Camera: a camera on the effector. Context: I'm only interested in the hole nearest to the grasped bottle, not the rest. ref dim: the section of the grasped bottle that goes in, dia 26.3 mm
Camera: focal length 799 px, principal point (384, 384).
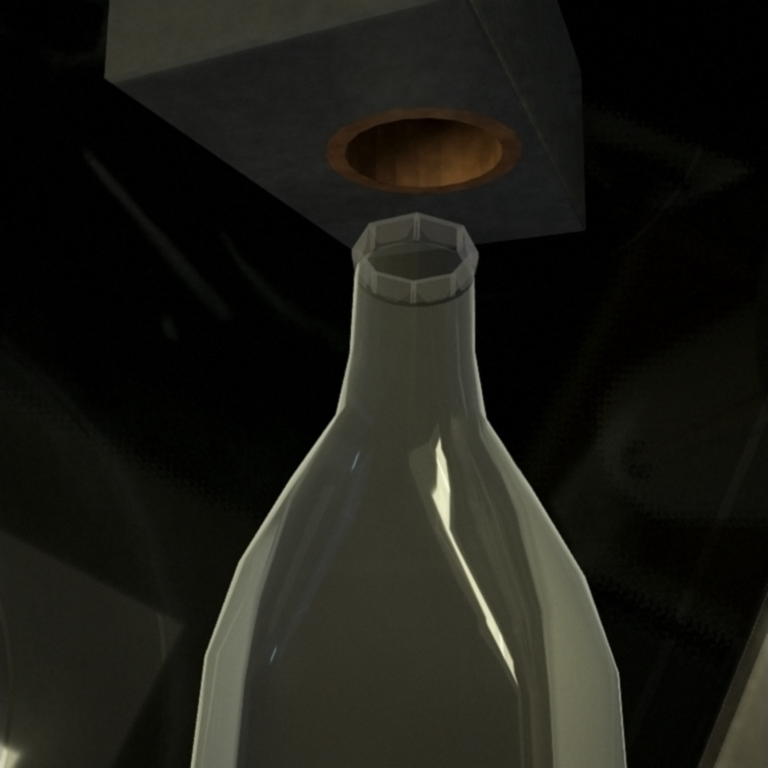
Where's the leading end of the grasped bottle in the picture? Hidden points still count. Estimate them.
(415, 250)
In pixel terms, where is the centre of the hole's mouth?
(423, 155)
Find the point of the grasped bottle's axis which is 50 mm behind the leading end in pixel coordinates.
(409, 486)
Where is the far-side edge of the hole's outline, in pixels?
(422, 187)
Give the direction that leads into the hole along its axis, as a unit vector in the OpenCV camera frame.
[0.01, -0.99, 0.15]
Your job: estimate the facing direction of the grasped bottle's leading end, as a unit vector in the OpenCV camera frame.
[0.04, -0.91, 0.42]
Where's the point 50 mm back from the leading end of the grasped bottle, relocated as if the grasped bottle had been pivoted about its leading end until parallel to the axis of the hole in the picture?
(414, 498)
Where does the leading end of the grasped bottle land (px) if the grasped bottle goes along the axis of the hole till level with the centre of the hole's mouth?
(415, 176)
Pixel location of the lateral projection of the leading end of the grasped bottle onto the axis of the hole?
(423, 234)
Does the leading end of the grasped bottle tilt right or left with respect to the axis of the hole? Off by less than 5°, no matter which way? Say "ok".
ok
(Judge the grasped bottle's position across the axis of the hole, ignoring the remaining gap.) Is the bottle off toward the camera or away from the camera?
away from the camera
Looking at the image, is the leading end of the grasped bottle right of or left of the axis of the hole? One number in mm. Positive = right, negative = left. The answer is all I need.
-1.6
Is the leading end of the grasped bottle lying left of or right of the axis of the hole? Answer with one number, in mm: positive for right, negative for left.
-1.6
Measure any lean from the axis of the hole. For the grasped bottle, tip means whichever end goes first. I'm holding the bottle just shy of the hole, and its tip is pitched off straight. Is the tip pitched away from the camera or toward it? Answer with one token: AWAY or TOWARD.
AWAY
